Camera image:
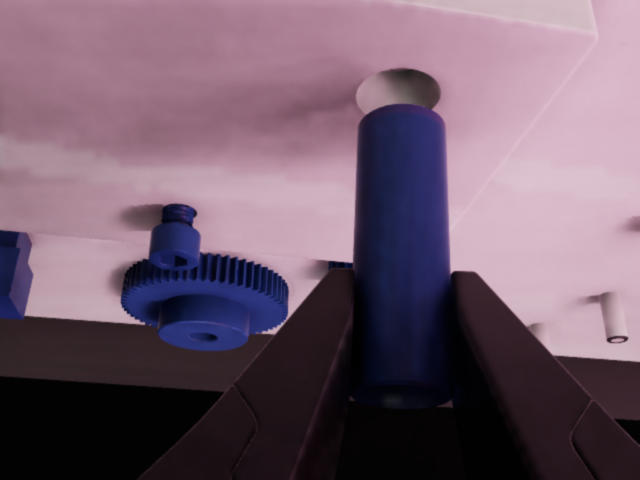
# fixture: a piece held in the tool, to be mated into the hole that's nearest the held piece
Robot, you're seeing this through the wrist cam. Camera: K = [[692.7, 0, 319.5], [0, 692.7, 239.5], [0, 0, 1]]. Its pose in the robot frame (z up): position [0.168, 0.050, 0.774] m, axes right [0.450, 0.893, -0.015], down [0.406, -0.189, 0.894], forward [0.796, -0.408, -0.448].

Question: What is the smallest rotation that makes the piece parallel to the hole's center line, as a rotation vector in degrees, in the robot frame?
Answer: [-2, 1, 0]
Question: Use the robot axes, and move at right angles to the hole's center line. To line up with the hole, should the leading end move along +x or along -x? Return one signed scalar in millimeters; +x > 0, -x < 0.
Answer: 7.9
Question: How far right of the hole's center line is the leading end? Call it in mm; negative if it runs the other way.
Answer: 0.4
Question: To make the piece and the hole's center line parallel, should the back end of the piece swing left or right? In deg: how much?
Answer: right, 2 degrees
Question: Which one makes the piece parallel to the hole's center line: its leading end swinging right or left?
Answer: left
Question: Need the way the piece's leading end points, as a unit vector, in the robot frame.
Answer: [0.01, 0.03, -1.00]
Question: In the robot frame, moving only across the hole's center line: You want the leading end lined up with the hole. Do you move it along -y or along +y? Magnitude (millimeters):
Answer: -y, 3.2 mm
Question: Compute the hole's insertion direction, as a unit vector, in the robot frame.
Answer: [0.00, 0.00, -1.00]
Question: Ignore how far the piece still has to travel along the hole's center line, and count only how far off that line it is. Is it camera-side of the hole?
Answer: Yes.
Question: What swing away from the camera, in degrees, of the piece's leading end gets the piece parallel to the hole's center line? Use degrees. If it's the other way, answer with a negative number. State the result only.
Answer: 0
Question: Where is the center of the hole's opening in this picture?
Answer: (398, 96)
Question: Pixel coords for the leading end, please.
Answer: (401, 128)
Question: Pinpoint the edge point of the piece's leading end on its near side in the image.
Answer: (400, 101)
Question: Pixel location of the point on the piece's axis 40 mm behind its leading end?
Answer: (402, 337)
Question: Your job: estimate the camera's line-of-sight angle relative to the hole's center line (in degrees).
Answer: 52 degrees
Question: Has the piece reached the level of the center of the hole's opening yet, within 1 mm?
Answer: no
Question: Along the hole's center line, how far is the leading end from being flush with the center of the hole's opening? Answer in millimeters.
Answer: 14.0 mm
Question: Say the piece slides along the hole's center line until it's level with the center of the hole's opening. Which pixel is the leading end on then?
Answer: (398, 68)
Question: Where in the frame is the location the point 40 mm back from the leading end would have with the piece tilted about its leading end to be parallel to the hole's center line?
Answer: (411, 337)
